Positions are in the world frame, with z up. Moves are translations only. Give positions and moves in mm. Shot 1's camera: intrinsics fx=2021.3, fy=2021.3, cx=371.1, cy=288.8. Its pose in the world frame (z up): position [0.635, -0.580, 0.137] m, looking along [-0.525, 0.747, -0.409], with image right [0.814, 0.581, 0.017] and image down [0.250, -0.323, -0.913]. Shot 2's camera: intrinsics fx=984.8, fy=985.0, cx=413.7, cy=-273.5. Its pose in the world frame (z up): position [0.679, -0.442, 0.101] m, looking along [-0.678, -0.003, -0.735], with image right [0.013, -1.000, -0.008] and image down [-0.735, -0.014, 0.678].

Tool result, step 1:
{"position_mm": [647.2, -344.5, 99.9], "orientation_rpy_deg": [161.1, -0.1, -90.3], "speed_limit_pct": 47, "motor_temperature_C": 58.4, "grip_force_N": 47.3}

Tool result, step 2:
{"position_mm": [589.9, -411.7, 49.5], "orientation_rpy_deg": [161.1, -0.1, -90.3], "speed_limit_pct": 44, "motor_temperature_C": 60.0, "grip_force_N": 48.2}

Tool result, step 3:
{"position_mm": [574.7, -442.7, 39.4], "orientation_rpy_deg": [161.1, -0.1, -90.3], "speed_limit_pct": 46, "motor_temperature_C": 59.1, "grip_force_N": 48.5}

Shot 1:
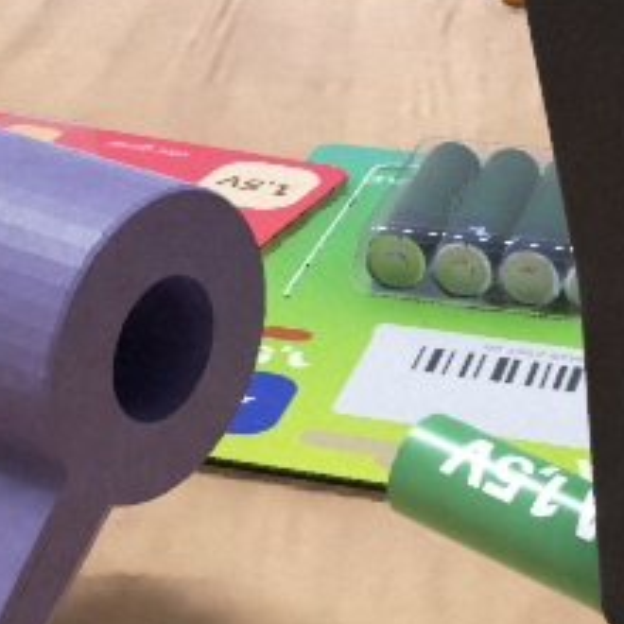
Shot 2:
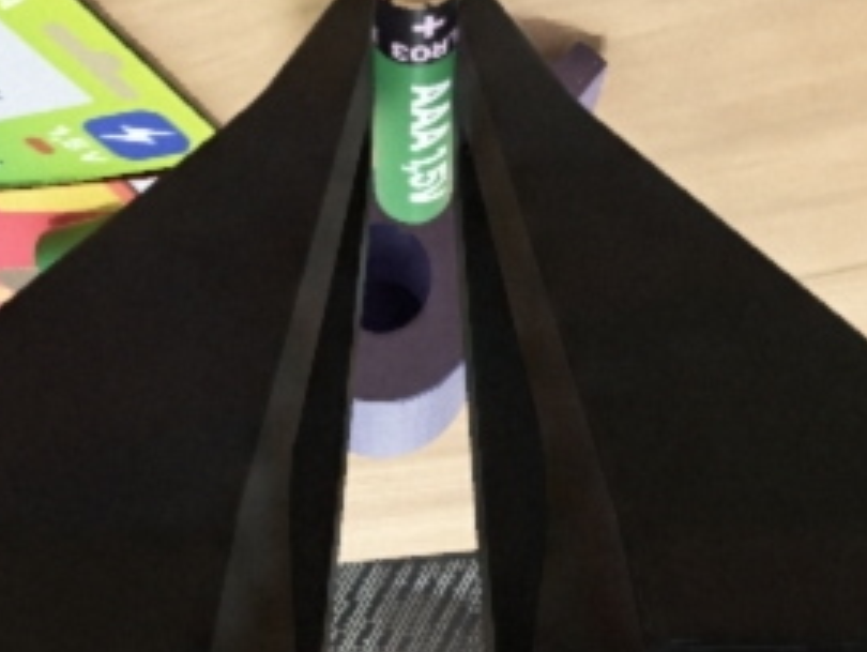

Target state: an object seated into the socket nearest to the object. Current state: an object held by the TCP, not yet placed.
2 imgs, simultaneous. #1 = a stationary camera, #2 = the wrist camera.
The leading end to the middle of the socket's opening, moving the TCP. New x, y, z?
[540.1, -438.1, 39.0]
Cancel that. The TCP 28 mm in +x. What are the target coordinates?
[602.7, -442.7, 39.4]
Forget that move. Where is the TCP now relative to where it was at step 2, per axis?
[-15.2, -31.0, -10.1]
